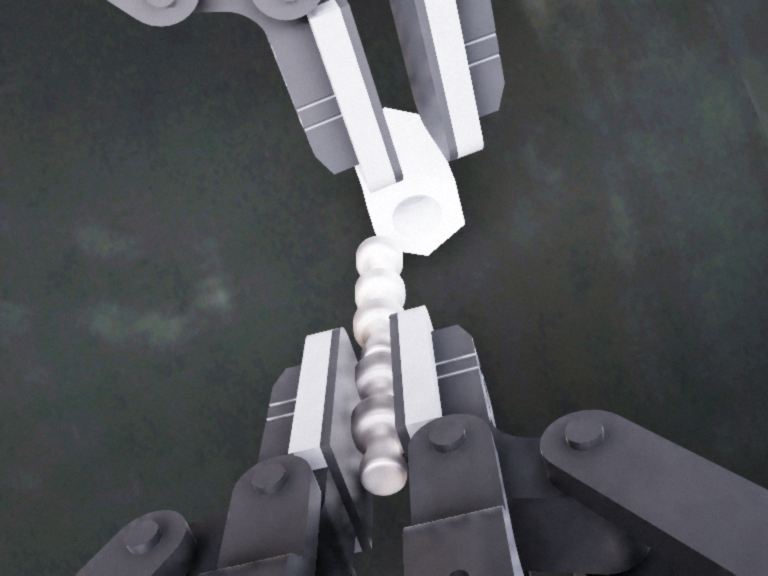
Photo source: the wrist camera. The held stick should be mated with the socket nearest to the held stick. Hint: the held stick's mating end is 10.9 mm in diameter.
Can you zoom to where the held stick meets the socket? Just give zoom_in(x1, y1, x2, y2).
zoom_in(190, 120, 470, 400)
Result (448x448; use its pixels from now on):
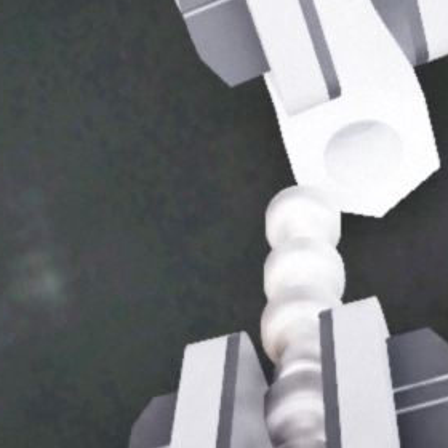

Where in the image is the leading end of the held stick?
[303, 217]

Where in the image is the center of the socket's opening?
[363, 154]

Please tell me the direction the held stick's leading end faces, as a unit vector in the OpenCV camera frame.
[-0.01, -0.48, 0.88]

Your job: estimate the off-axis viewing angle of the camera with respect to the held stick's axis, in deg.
27

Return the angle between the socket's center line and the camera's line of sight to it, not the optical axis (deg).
35

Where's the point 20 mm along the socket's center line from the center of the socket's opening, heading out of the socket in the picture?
[389, 236]

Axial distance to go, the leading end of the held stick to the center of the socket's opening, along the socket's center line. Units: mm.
2.8 mm

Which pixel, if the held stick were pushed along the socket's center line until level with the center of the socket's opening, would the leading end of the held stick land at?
[300, 206]

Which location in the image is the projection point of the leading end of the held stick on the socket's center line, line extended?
[367, 165]

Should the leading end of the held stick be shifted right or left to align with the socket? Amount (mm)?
10.9 mm right

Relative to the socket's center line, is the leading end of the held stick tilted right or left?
right

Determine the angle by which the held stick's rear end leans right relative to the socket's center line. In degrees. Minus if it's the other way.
-5

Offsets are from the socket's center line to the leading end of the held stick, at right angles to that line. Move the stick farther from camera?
No

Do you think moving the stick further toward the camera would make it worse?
No

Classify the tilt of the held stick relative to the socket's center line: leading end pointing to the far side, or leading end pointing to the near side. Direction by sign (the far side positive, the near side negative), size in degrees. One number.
11

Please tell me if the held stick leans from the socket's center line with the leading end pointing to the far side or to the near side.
far side
